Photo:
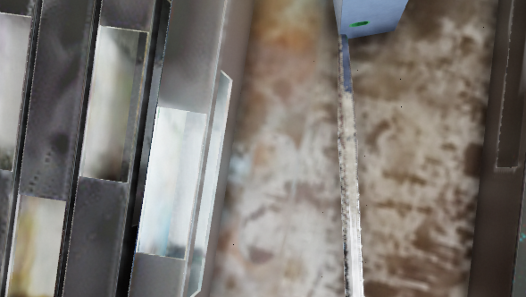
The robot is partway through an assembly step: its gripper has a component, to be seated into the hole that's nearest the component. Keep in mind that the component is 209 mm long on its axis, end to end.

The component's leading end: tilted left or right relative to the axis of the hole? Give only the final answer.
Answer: Right

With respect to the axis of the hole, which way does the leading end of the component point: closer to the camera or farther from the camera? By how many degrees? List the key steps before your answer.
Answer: If it were straight, the component would be seen about 72° from end-on
It's seen about 51° from end-on
Its back end leans 72 - 51 = 21° closer to the camera, so its leading end points farther from the camera
So: Farther, 21°

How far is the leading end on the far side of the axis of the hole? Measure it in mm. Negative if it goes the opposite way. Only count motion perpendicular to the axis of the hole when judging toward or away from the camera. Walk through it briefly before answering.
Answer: Leading end at (342, 34), hole at (359, 24)
Gap along the axis ≈ 2.3 mm
Pushed straight in, it lands at (341, 28)
Its miss has a component of 1.2 px farther from the camera
Scale that way ≈ 0.89 px/mm
Offset = 1.2 / 0.89 = 1.3 mm
So: +1.3

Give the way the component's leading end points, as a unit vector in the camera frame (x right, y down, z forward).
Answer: [-0.02, -0.94, 0.34]

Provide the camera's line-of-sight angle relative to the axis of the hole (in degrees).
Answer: 71°

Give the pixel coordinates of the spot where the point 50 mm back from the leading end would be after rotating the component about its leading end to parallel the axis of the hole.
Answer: (363, 162)
